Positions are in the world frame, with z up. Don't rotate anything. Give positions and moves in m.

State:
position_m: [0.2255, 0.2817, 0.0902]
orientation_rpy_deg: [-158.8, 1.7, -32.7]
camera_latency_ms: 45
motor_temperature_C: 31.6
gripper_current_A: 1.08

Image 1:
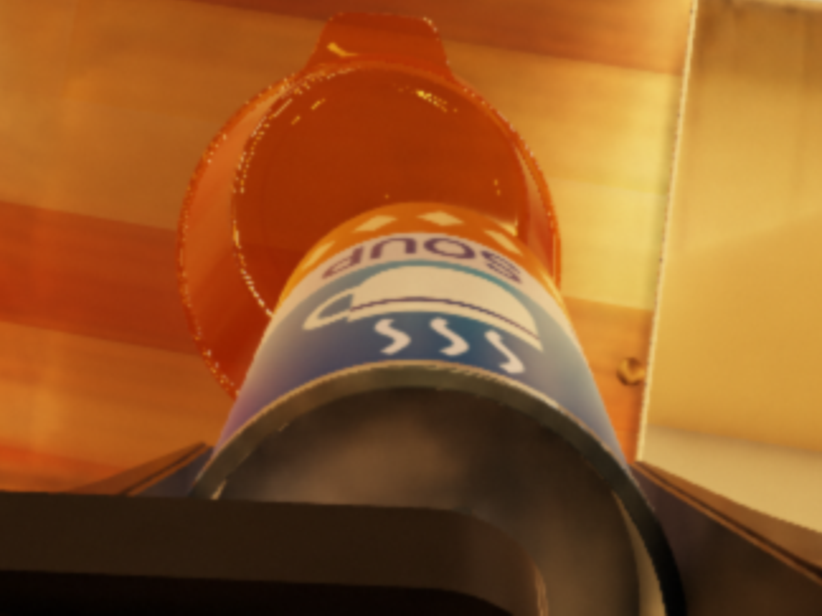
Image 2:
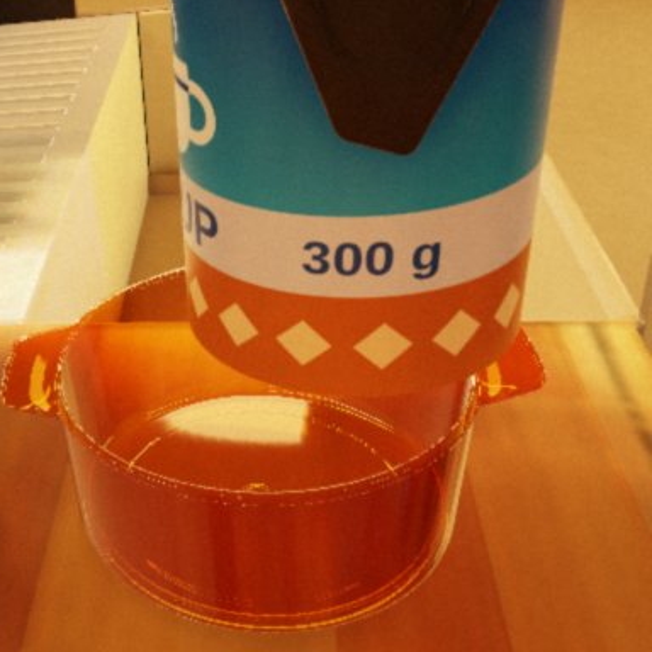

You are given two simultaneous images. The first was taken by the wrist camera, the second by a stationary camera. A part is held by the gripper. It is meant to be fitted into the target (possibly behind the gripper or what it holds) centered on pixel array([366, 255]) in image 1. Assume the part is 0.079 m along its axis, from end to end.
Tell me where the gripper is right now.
[0.2255, 0.2817, 0.0902]
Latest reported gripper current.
1.08 A
